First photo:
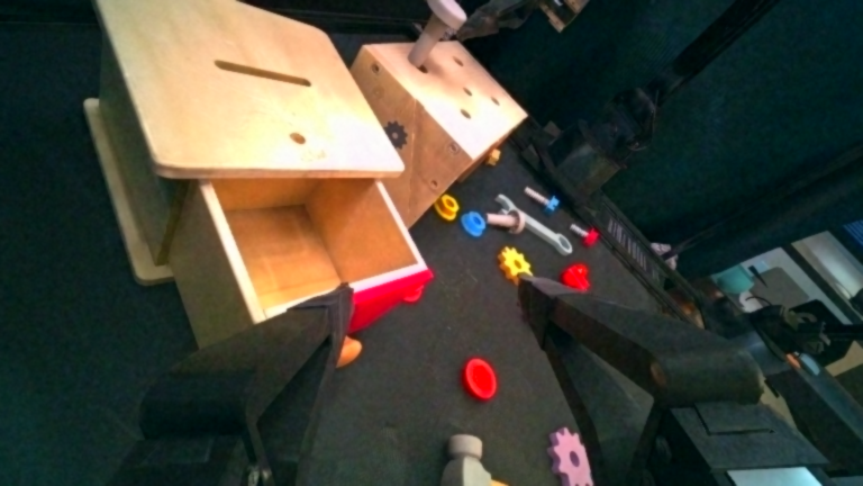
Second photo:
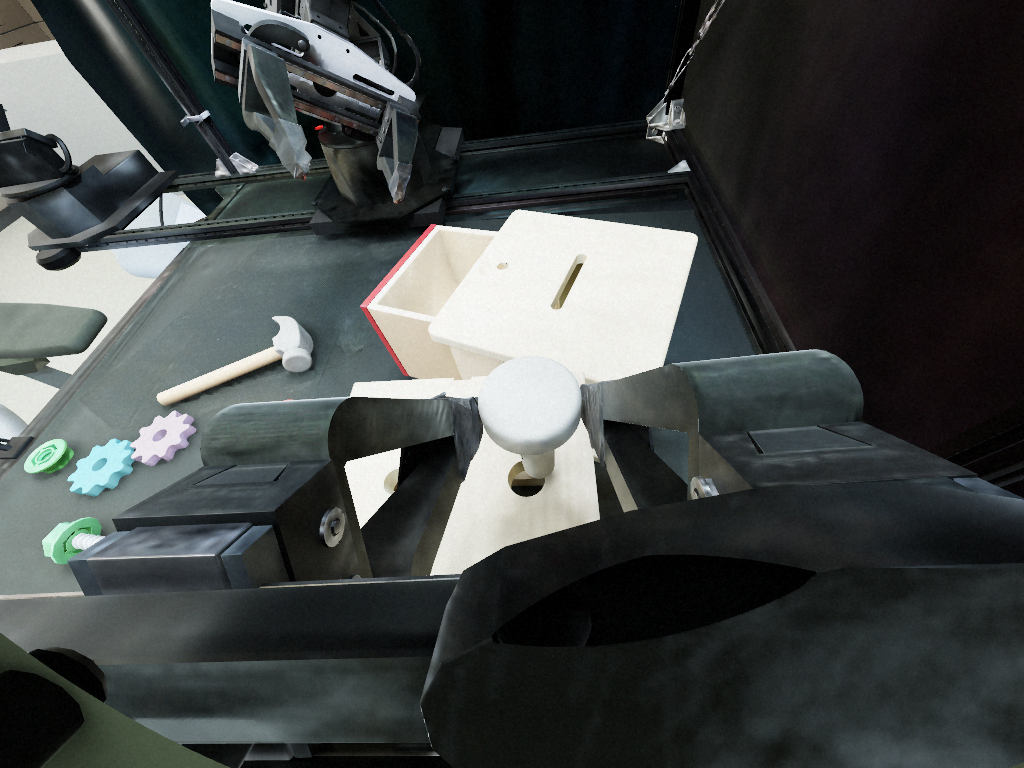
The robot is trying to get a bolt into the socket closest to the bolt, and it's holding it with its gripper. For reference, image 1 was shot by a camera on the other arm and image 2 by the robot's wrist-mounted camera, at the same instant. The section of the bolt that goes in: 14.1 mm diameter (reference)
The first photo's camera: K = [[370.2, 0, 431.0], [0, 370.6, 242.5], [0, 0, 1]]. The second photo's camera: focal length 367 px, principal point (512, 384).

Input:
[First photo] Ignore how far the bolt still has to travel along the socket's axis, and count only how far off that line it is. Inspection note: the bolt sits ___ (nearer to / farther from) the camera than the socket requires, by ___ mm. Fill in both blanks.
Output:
Nearer to, 3.8 mm

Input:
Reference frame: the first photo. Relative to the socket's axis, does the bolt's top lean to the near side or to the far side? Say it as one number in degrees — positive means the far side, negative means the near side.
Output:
-1
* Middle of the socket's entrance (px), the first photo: (420, 66)
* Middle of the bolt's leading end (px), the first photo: (413, 62)
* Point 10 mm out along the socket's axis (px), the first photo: (426, 57)
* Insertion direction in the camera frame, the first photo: [-0.58, 0.54, 0.61]
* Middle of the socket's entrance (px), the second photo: (526, 478)
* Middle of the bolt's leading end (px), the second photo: (539, 464)
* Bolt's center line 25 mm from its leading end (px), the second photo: (535, 438)
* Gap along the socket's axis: 0.8 mm
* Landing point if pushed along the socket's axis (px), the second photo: (539, 464)
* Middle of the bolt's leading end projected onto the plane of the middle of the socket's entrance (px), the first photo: (413, 62)
